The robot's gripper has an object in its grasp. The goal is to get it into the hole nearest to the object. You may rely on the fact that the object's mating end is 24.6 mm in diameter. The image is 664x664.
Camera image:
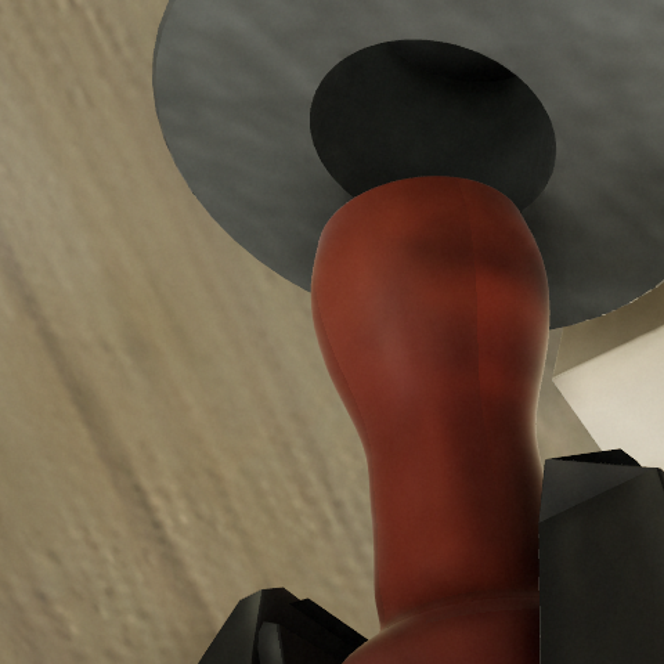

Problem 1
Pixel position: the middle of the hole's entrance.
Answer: [430, 139]
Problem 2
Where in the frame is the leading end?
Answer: [421, 238]
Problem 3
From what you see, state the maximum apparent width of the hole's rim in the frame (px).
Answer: 250 px
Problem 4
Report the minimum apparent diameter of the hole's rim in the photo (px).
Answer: 184 px
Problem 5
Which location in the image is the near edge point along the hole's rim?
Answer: [453, 44]
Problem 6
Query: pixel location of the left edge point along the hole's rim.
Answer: [310, 108]
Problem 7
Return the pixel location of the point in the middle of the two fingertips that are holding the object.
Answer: [480, 573]
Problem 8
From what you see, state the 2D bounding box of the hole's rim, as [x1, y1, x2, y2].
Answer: [309, 39, 555, 230]
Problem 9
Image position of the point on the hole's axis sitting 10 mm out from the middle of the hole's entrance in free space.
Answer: [414, 205]
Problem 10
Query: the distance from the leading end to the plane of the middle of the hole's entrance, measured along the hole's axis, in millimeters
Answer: 5.7 mm
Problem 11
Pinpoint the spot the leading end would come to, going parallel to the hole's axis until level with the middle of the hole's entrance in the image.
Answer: [430, 201]
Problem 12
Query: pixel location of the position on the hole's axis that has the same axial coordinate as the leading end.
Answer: [421, 176]
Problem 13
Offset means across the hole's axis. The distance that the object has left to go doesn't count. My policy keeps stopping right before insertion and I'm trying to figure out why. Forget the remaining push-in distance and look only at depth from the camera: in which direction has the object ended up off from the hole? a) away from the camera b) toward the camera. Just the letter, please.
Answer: a
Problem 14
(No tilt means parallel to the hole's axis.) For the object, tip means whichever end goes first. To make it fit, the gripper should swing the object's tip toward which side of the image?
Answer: Right
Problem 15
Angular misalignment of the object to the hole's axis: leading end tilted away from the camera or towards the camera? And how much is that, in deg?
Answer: towards, 5°
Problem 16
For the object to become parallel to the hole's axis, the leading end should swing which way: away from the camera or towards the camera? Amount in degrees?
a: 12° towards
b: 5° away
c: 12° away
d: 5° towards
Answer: b
